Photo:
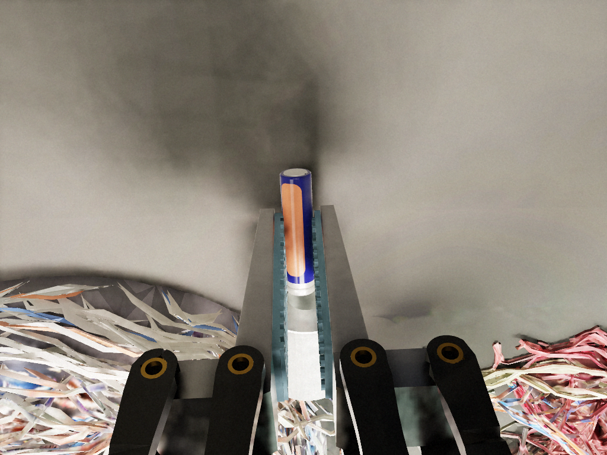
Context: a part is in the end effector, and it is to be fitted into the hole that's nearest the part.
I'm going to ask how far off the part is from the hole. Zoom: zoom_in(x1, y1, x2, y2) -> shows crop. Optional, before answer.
zoom_in(210, 180, 370, 340)
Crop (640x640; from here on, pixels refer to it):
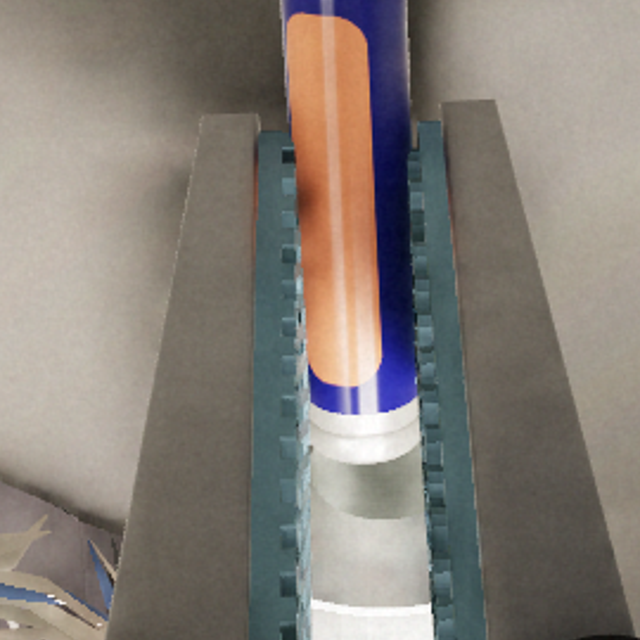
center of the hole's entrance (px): (384,465)
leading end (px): (366,447)
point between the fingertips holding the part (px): (355,239)
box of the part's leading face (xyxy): [309, 420, 422, 476]
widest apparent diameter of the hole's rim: 150 px
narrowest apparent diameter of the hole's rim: 106 px
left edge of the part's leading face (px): (309,449)
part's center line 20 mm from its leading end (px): (355,242)
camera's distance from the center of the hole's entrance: 20.2 cm
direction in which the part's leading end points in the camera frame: [0.04, 0.92, 0.39]
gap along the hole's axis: 2.9 mm
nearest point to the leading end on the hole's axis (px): (383,441)
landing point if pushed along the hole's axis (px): (366,470)
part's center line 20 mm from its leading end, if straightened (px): (361,275)
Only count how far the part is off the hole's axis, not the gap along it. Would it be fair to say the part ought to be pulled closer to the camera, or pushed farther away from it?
pushed
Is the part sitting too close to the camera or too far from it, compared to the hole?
Too close
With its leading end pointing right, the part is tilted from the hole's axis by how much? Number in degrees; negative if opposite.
1
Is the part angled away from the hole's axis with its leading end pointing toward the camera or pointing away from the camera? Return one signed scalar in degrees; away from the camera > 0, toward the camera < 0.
-15
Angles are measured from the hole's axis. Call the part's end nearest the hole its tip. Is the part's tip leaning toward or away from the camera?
It's leaning toward the camera.
